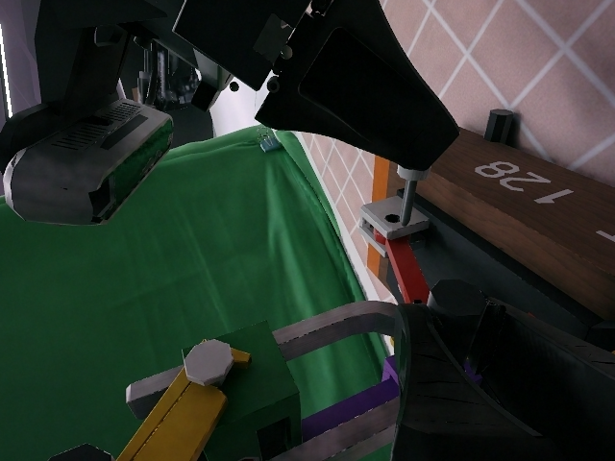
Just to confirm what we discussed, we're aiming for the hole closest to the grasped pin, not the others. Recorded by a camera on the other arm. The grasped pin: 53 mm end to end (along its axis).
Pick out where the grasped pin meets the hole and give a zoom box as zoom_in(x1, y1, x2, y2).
zoom_in(350, 150, 460, 260)
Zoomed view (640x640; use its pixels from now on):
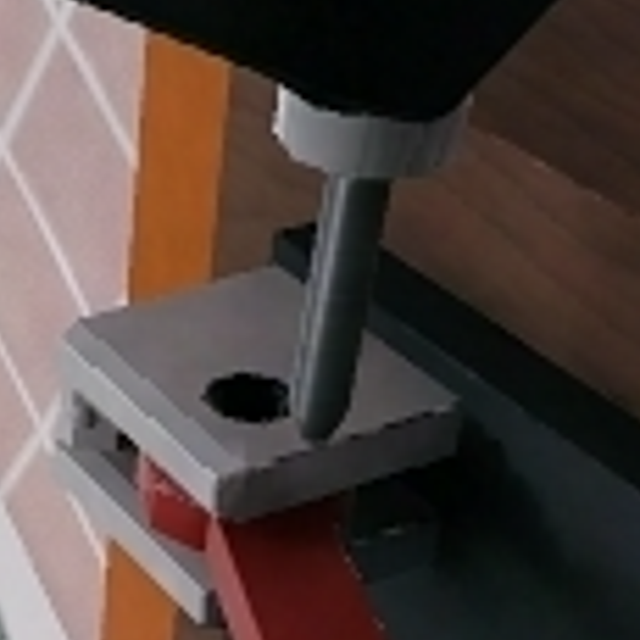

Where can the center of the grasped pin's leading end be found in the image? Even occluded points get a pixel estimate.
[312, 437]

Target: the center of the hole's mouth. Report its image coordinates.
[251, 398]

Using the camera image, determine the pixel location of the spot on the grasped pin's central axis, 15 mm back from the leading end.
[341, 277]

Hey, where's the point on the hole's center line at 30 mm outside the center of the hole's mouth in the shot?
[289, 84]

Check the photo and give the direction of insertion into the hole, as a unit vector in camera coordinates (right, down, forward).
[0.04, 0.82, 0.57]

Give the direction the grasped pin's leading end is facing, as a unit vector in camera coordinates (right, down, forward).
[-0.02, 0.86, 0.51]

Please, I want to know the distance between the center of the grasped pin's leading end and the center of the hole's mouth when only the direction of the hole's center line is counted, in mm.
1.4

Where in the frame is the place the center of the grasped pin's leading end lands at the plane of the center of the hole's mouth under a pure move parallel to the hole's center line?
[310, 451]

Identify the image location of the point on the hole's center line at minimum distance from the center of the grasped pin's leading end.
[252, 385]

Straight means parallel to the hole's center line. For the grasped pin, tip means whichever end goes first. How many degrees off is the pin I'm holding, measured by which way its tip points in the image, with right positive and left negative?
-2°

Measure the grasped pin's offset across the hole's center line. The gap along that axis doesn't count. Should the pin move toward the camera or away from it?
away

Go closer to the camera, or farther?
Farther.
